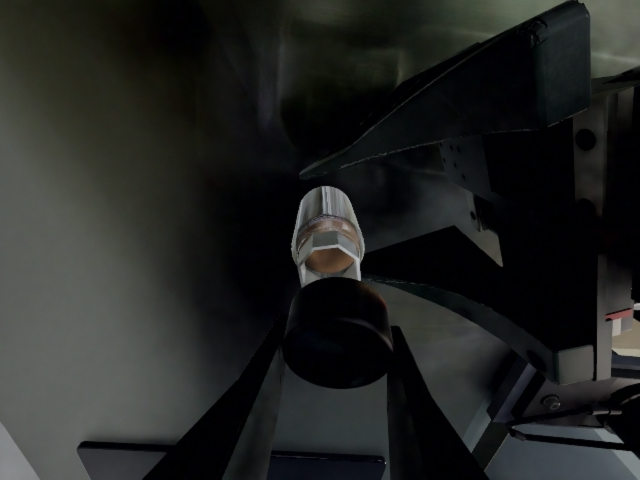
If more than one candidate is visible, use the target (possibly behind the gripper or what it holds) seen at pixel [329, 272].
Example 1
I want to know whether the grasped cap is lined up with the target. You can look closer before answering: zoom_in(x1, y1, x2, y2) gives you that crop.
zoom_in(240, 220, 450, 430)
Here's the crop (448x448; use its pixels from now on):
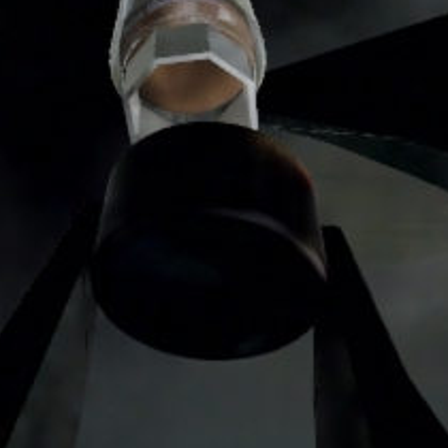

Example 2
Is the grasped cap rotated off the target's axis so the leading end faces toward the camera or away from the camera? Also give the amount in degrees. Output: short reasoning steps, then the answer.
Leading end at (209,200)
10 mm back along its center line: (208,246)
If it were straight, that would be at (213,241)
The difference has a component of 4.8 px away from the camera
At about 4.64 px/mm, that's 4.8 / 4.64 = 1.0 mm
Its rear end leans asin(1.0 / 10) = 6° that way, so its leading end points toward the camera
Answer: toward, 6°

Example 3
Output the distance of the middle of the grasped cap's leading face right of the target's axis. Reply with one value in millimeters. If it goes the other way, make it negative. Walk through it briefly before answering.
Leading end at (209,200), target at (190,112)
Gap along the axis ≈ 27.9 mm
Pushed straight on, it lands at (201,116)
Its miss has a component of 10.7 px right
Scale that way ≈ 4.49 px/mm
Offset = 10.7 / 4.49 = 2.4 mm
Answer: 2.4
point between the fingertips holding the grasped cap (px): (208,274)
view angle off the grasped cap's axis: 47°
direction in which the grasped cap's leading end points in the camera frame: [0.07, -0.52, 0.85]
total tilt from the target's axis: 8°
